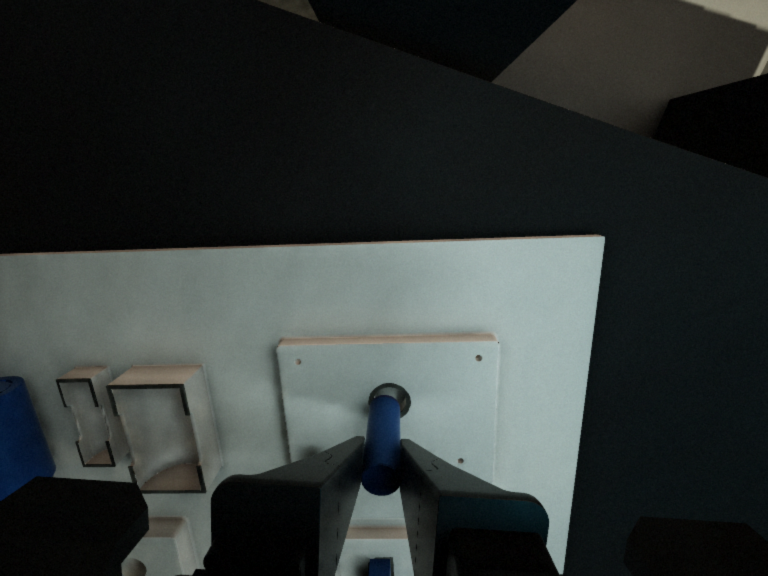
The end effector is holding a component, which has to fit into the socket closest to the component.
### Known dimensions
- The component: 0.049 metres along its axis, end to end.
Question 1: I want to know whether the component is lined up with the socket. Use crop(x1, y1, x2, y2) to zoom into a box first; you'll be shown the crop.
crop(310, 350, 450, 490)
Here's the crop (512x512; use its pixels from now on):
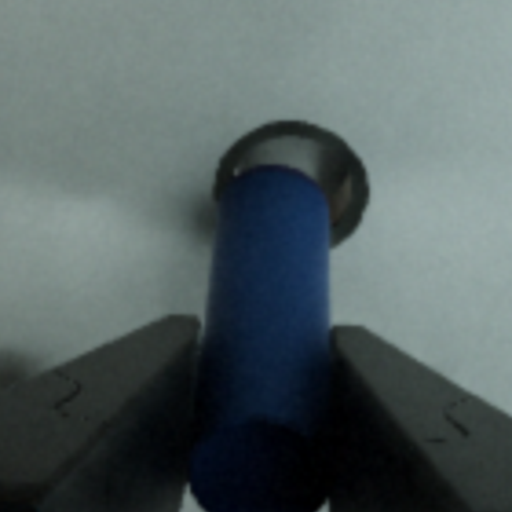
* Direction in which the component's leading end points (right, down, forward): [0.03, -0.29, 0.96]
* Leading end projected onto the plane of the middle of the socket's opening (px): (272, 210)
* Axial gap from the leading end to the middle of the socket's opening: 0.2 mm
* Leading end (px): (272, 211)
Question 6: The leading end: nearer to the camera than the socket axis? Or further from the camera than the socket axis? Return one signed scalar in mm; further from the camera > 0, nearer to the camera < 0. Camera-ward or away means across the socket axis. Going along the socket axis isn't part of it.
3.5
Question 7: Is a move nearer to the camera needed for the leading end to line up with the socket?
Yes
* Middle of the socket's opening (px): (290, 190)
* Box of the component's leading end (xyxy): [216, 162, 329, 259]
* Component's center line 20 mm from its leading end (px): (267, 303)
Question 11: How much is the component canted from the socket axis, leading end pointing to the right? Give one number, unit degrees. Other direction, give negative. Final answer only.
0
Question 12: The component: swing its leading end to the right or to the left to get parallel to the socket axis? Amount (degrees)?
0°
